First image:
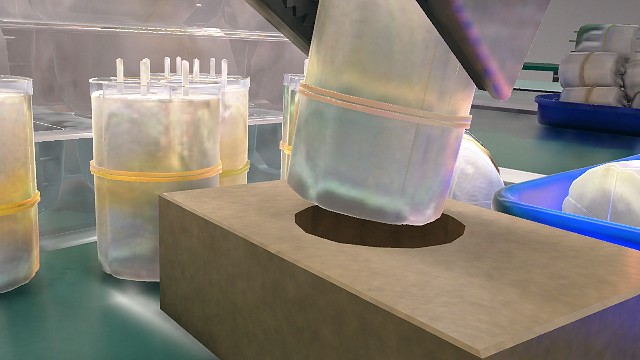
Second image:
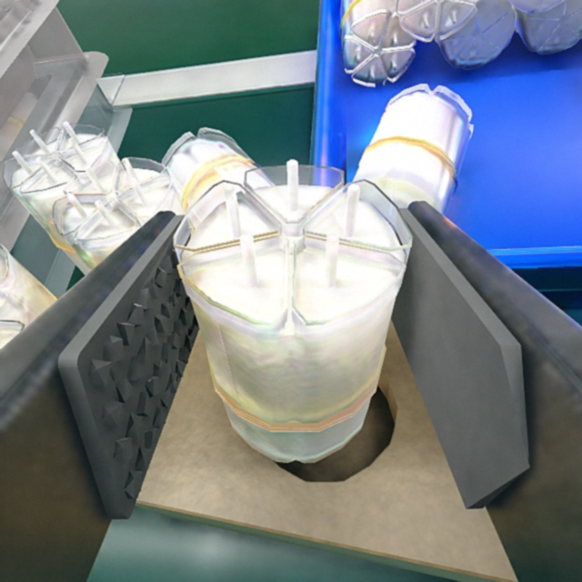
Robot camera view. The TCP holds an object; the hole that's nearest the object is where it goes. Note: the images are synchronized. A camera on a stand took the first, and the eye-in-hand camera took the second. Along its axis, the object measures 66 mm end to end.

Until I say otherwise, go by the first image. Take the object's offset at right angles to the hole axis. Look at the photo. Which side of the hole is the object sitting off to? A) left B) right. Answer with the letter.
A
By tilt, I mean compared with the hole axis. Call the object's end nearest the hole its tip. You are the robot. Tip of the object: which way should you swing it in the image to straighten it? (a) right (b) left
a
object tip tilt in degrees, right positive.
-9
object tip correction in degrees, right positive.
9
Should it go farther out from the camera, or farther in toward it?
Farther in toward the camera, 5.6 mm.
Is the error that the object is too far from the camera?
Yes
